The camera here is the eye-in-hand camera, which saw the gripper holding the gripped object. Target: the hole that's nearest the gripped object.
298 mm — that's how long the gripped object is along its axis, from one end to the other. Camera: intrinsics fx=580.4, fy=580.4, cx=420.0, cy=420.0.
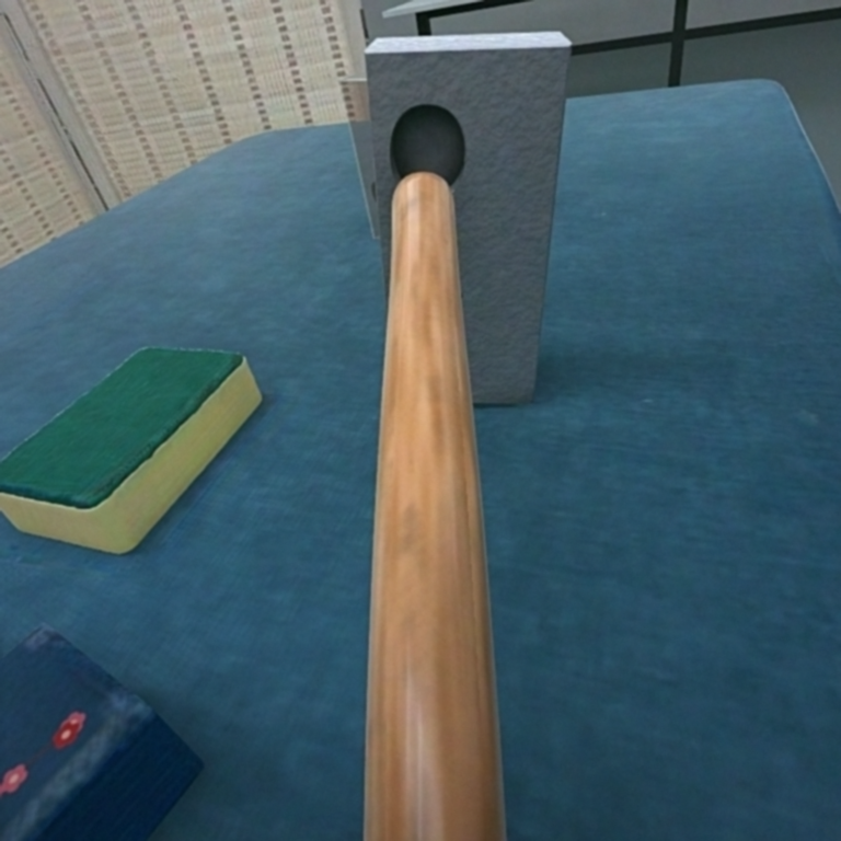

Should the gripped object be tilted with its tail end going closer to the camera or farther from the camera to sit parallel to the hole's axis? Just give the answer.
Closer
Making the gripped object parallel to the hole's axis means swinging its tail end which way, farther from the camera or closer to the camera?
Closer
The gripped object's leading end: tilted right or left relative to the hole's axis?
Left
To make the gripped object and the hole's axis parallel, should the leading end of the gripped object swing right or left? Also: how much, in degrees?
5° right
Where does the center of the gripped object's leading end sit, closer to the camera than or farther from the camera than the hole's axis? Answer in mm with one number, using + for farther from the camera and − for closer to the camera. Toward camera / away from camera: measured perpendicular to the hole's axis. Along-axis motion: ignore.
11
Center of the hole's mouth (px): x=427, y=155
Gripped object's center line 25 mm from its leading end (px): x=423, y=247
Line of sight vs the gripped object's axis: 26°
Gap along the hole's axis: 22 mm
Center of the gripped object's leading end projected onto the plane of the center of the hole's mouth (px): x=427, y=188
